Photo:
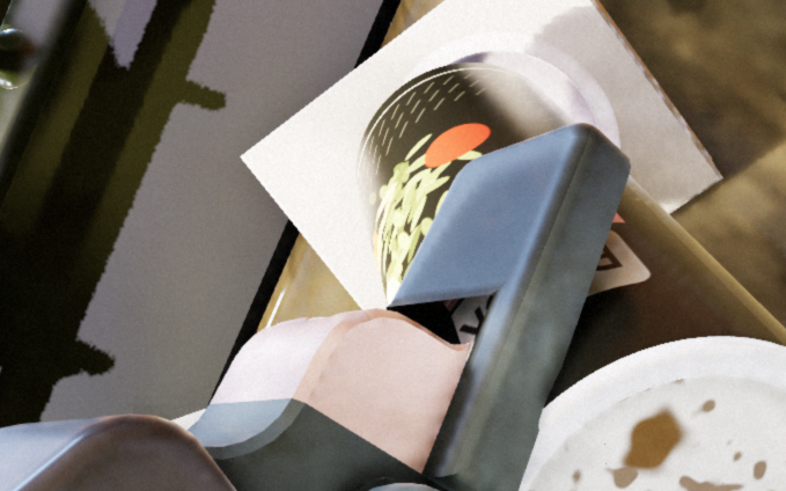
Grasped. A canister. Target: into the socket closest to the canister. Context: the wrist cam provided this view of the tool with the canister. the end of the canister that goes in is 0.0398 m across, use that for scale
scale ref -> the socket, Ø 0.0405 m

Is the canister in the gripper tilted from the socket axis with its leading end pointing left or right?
Left
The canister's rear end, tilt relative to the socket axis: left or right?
Right
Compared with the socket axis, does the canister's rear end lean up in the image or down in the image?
Down
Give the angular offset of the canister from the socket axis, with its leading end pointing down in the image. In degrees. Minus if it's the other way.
-7
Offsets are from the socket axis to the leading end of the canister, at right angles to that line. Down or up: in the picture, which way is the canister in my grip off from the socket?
up
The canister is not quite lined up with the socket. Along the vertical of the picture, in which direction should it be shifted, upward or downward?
Downward
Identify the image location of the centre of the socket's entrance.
(500, 151)
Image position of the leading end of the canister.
(465, 168)
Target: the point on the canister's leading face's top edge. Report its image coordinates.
(467, 60)
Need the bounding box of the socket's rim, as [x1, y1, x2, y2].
[401, 50, 601, 248]
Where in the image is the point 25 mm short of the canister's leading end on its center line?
(498, 225)
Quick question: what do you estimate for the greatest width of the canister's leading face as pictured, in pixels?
220
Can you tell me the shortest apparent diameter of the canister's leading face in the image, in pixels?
201
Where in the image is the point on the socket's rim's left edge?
(399, 149)
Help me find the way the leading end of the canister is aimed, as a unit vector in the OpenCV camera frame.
[-0.22, -0.32, 0.92]
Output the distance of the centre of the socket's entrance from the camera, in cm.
18.6 cm
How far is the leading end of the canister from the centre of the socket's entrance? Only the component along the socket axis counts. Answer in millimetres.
Unclear from nearly end-on: about 8 to 27 mm. A side view would help.
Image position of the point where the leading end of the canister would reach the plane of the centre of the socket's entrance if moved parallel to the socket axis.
(474, 144)
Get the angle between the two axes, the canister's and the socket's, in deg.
19
